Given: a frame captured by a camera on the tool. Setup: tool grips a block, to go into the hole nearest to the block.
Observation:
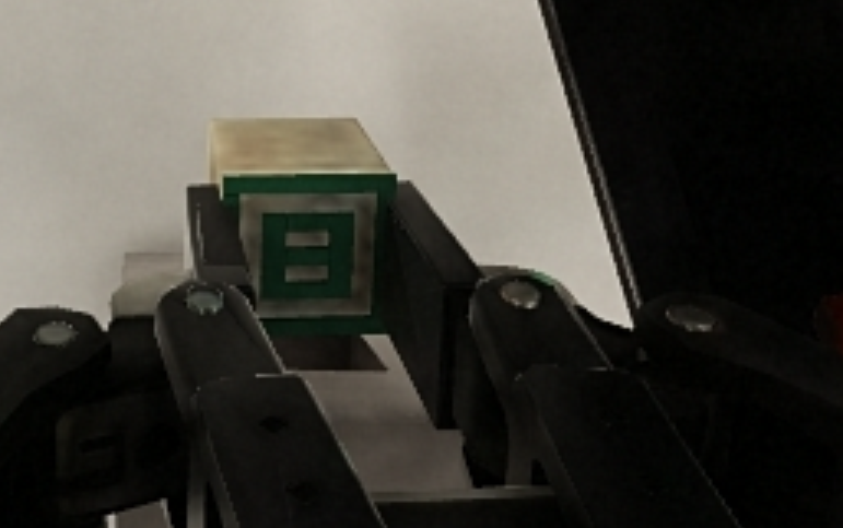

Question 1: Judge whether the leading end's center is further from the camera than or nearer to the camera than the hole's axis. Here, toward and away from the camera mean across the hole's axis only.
Nearer
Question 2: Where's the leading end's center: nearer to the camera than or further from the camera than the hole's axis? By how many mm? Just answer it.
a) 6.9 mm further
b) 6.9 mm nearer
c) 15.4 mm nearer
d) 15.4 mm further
b
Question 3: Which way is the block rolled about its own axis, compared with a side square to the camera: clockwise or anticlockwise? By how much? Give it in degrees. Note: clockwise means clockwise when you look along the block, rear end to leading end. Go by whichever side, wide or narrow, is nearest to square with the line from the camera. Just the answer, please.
10 degrees anticlockwise
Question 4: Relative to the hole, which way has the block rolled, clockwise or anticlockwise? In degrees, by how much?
1 degree anticlockwise
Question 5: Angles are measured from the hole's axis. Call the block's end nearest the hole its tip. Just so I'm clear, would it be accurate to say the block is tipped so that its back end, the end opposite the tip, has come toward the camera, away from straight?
Yes
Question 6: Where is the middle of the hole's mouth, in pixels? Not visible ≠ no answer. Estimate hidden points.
[290, 343]
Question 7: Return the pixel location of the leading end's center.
[290, 292]
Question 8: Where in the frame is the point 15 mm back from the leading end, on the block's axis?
[293, 214]
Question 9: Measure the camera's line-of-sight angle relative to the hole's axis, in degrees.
74
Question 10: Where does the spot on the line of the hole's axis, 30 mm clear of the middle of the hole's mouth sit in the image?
[293, 179]
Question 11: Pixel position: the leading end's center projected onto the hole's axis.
[291, 283]
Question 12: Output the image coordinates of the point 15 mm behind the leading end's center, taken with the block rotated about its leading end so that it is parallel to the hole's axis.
[292, 207]
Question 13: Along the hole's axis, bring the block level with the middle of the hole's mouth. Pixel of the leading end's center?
[289, 355]
